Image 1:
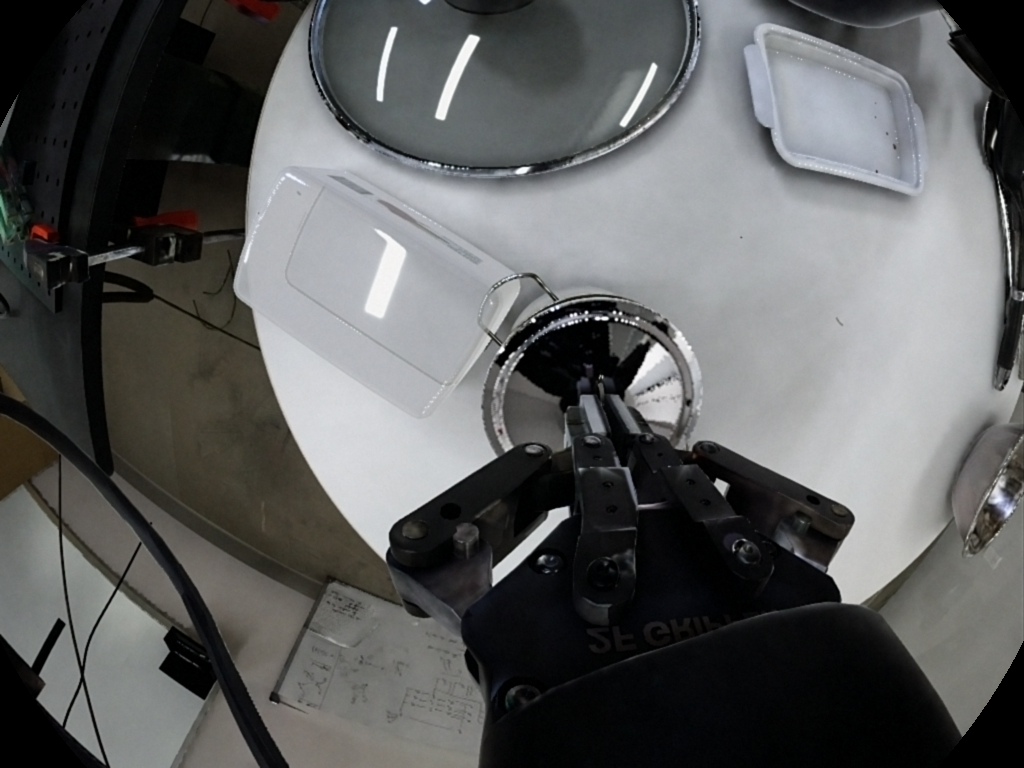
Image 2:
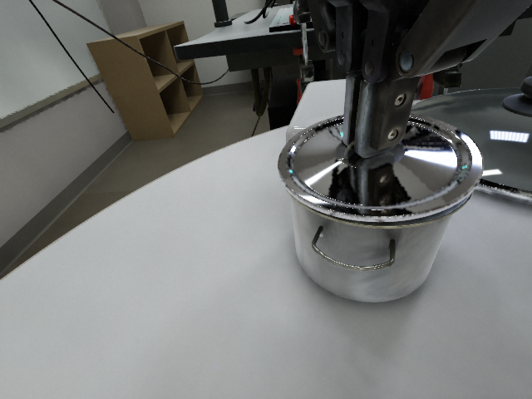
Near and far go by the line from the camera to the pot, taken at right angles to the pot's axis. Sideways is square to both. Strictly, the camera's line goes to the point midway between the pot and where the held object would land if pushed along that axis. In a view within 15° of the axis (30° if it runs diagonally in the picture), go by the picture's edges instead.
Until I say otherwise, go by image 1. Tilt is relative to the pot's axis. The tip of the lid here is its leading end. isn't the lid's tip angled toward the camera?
yes
